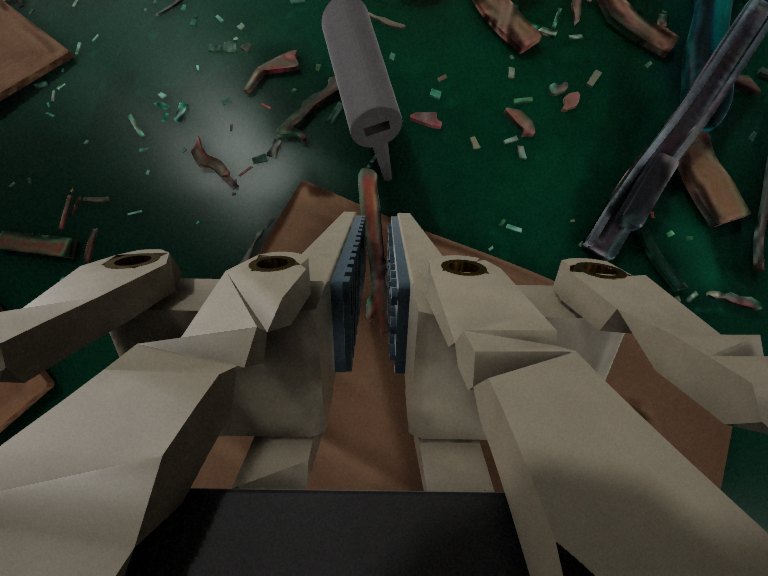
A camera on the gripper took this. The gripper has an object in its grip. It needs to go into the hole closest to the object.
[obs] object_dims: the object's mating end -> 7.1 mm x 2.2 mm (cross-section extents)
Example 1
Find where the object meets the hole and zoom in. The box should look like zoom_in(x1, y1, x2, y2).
zoom_in(280, 90, 460, 270)
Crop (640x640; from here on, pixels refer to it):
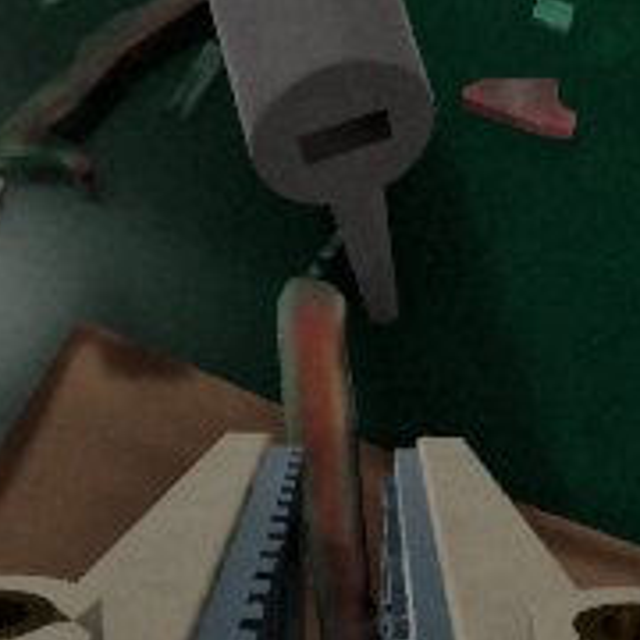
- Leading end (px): (306, 278)
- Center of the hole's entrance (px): (344, 138)
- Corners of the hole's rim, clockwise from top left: (295, 138), (387, 108), (392, 138), (303, 166)
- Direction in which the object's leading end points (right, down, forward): [-0.11, -0.99, 0.05]
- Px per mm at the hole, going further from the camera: 7.7
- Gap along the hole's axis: 8.3 mm
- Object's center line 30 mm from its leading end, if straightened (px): (382, 556)
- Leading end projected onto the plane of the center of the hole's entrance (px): (286, 208)
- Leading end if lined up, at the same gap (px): (366, 212)

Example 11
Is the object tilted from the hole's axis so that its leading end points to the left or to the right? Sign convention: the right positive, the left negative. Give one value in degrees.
9

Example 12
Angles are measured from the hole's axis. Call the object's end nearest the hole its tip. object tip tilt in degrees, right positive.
9

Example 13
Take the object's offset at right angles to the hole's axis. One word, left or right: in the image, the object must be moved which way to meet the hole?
right

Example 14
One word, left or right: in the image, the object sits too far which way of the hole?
left

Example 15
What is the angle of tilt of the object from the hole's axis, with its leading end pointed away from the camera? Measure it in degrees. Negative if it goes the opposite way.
-10

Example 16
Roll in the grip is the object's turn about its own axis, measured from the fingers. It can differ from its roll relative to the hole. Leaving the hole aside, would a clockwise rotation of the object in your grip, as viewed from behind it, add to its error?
No

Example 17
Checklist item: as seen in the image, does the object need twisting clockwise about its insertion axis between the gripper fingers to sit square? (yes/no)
Yes

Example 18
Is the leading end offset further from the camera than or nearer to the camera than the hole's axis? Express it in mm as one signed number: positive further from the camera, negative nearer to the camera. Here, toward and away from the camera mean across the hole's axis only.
6.8

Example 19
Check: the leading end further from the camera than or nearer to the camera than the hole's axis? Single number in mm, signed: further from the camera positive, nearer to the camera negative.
6.8
